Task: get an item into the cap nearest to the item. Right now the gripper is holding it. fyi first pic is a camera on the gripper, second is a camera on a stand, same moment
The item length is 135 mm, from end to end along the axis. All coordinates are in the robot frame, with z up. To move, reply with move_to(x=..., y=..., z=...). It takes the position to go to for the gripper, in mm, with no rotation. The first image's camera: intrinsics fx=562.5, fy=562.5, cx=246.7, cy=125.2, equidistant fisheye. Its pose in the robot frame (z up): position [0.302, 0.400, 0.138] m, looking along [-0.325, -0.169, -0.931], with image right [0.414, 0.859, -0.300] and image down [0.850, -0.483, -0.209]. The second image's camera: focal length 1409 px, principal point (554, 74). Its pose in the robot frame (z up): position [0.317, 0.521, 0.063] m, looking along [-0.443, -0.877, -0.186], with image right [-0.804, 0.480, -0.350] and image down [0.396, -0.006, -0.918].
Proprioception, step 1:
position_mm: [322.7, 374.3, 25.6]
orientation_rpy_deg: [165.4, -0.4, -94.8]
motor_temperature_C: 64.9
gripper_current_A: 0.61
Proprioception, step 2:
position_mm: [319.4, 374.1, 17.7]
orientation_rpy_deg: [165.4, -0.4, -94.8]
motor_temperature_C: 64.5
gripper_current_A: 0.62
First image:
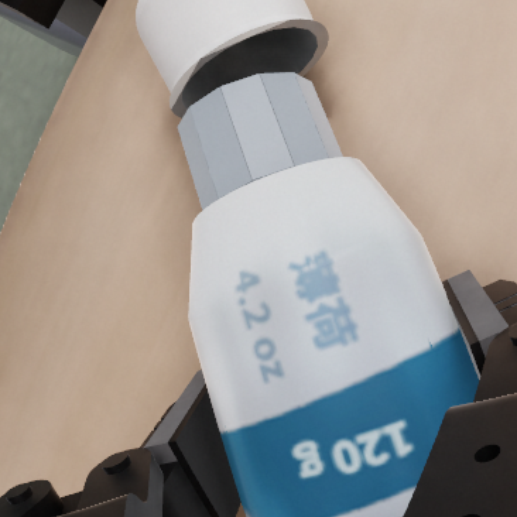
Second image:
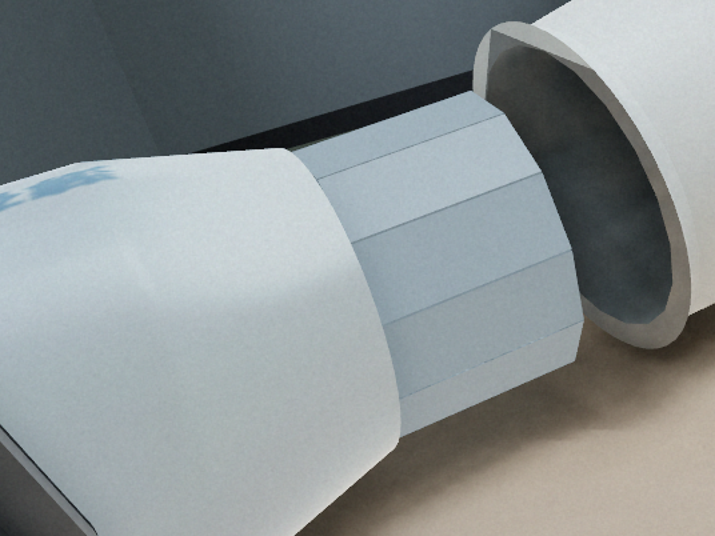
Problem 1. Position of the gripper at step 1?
[322.7, 374.3, 25.6]

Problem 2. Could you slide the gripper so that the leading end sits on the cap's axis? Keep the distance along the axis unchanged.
move_to(x=319.4, y=379.3, z=20.2)
